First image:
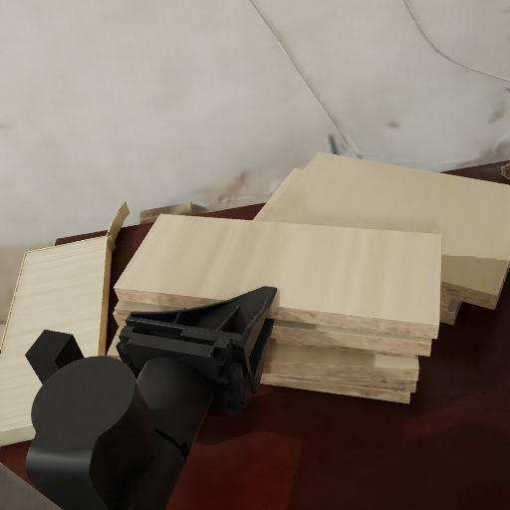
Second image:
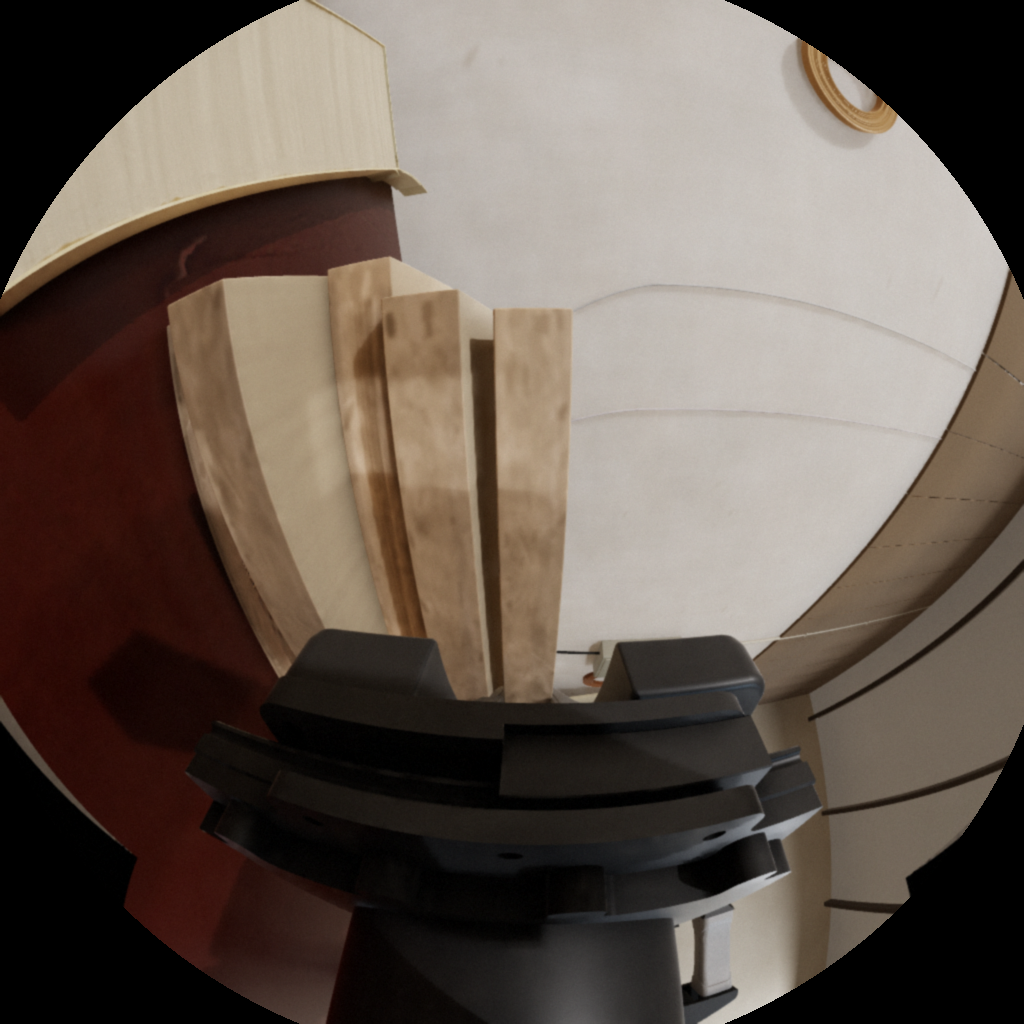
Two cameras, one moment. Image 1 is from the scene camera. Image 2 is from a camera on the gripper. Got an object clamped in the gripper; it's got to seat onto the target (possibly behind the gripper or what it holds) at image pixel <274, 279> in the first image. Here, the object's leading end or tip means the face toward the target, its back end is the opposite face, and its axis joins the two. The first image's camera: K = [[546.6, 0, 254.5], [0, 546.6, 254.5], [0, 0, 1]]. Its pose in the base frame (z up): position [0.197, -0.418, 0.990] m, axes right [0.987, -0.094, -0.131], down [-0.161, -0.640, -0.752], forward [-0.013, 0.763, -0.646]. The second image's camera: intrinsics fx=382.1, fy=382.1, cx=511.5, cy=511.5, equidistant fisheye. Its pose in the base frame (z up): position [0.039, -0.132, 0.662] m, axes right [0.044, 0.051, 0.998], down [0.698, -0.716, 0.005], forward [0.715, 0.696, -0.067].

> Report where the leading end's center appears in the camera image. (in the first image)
[279, 274]
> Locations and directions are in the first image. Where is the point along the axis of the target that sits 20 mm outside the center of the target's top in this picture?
[271, 263]
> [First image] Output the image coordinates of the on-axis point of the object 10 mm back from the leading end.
[278, 266]
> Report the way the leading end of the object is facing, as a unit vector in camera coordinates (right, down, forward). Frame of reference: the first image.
[0.12, 0.75, 0.65]
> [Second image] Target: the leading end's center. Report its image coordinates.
[513, 635]
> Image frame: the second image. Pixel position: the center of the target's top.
[504, 634]
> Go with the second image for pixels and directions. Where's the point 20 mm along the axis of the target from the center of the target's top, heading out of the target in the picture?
[546, 635]
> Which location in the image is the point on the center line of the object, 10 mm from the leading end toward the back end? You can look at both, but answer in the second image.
[534, 636]
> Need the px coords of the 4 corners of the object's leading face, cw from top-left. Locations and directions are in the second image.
[492, 308], [517, 328], [518, 708], [509, 831]
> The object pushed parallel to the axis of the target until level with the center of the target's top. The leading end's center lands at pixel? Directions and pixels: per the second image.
[505, 635]
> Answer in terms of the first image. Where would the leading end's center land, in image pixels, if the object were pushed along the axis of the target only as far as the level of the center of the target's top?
[280, 277]
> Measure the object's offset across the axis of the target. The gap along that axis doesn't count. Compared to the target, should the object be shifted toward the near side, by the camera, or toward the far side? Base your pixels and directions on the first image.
Toward the near side, 2.4 mm.
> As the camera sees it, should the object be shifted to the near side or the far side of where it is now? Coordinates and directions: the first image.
the near side
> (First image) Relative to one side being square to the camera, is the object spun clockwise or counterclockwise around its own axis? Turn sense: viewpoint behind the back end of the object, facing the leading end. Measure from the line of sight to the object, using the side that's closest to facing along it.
Clockwise
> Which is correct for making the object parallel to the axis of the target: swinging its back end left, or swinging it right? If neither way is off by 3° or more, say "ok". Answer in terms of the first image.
ok
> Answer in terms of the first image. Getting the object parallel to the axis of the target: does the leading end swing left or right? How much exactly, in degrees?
0.8° right
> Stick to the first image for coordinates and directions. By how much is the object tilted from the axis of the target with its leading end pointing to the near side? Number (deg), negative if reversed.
-0.2
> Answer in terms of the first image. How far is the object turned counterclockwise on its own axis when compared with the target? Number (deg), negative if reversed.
-0.6
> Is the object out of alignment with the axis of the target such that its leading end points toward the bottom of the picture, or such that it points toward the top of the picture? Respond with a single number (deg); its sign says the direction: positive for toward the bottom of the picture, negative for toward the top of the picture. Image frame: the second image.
-0.6
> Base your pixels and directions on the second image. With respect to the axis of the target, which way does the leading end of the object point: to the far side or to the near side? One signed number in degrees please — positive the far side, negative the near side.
-0.6
